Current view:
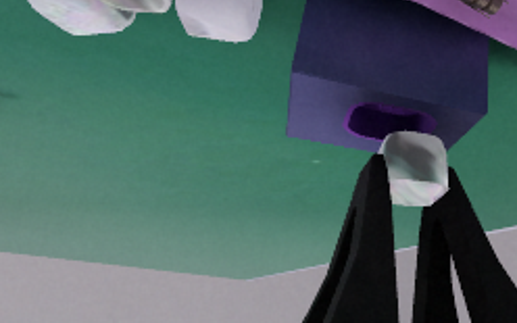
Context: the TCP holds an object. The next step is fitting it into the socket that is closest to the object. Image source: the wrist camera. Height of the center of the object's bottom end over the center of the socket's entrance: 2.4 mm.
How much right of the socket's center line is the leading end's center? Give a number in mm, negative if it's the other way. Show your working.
Leading end at (410, 143), socket at (388, 125)
Gap along the axis ≈ 2.4 mm
Pushed straight in, it lands at (411, 136)
Its miss has a component of 23.3 px right
Scale that way ≈ 3.34 px/mm
Offset = 23.3 / 3.34 = 7.0 mm
Answer: 7.0

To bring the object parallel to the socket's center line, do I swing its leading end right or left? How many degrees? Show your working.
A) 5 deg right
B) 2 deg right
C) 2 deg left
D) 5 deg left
Leading end at (410, 143)
10 mm back along its center line: (410, 172)
If it were straight, that would be at (407, 174)
The difference has a component of 2.6 px right
At about 3.39 px/mm, that's 2.6 / 3.39 = 0.8 mm
Its rear end leans asin(0.8 / 10) = 5° that way, so its leading end points left
Answer: A

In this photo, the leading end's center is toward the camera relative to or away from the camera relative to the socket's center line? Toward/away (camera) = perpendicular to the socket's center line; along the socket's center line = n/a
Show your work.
Leading end at (410, 143), socket at (388, 125)
Gap along the axis ≈ 2.4 mm
Pushed straight in, it lands at (411, 136)
Its miss has a component of 8.3 px away from the camera
Scale that way ≈ 1.38 px/mm
Offset = 8.3 / 1.38 = 6.0 mm
Answer: away

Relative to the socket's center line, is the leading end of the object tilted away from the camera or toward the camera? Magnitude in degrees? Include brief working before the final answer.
Leading end at (410, 143)
10 mm back along its center line: (410, 172)
If it were straight, that would be at (407, 174)
The difference has a component of 1.2 px toward the camera
At about 1.11 px/mm, that's 1.2 / 1.11 = 1.1 mm
Its rear end leans asin(1.1 / 10) = 6° that way, so its leading end points away from the camera
Answer: 6 deg away

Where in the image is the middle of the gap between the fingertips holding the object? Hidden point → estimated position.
(407, 167)

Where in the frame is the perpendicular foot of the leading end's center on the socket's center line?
(388, 132)

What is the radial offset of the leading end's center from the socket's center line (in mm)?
9.2
